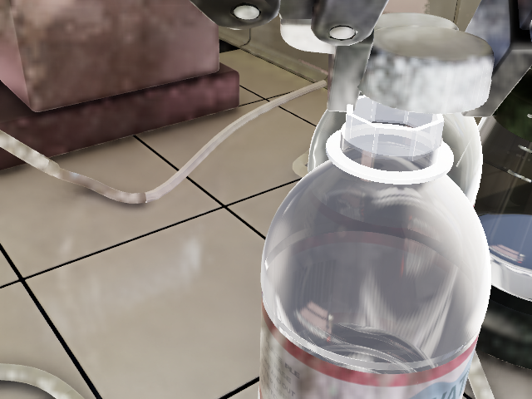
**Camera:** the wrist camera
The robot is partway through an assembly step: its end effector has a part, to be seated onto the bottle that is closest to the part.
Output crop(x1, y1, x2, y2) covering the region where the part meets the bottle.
crop(290, 0, 520, 230)
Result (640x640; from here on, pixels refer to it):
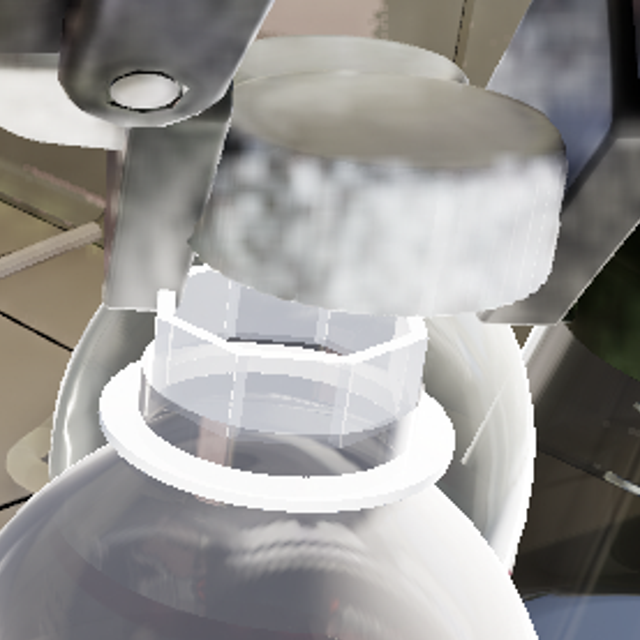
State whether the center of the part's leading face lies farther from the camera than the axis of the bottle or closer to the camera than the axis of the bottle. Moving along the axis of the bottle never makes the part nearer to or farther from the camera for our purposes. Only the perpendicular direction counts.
closer
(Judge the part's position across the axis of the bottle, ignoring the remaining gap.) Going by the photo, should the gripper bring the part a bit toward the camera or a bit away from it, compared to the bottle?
A bit away from the camera, 2.8 mm.
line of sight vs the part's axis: 70°
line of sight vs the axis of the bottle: 68°
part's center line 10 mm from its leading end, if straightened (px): [382, 132]
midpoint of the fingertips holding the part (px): [326, 219]
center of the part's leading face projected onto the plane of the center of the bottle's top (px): [351, 324]
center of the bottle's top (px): [289, 305]
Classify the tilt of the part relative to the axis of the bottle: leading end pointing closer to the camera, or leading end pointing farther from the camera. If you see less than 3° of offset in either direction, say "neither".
neither
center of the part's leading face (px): [364, 248]
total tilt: 0°
